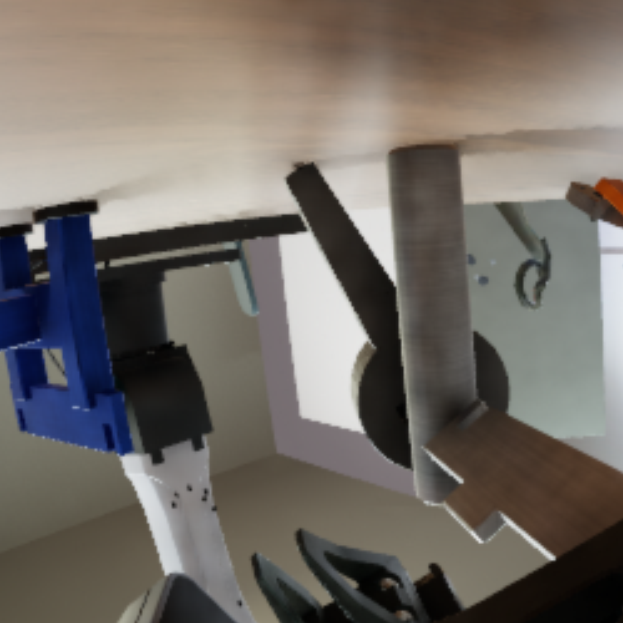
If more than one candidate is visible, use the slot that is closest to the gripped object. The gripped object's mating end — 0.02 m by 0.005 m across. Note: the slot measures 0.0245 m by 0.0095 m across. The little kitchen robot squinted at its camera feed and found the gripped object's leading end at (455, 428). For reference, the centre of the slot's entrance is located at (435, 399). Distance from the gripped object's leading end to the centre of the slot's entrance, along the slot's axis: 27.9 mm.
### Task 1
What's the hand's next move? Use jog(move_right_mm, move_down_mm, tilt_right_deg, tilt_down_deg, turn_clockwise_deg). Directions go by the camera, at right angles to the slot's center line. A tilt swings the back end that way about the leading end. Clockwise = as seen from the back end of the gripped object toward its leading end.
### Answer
jog(0.9, -1.6, -5, 3, 7)
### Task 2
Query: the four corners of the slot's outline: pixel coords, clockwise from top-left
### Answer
(394, 408), (461, 366), (476, 390), (410, 432)
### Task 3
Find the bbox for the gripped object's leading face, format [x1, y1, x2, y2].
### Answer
[422, 398, 487, 459]
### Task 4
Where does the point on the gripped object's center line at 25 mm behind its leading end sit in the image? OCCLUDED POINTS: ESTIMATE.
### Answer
(489, 451)
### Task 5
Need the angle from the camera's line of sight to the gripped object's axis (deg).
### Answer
23.3 deg
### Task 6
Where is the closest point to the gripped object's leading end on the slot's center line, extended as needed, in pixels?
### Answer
(458, 422)
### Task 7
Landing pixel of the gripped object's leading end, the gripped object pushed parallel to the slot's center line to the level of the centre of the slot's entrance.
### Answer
(433, 404)
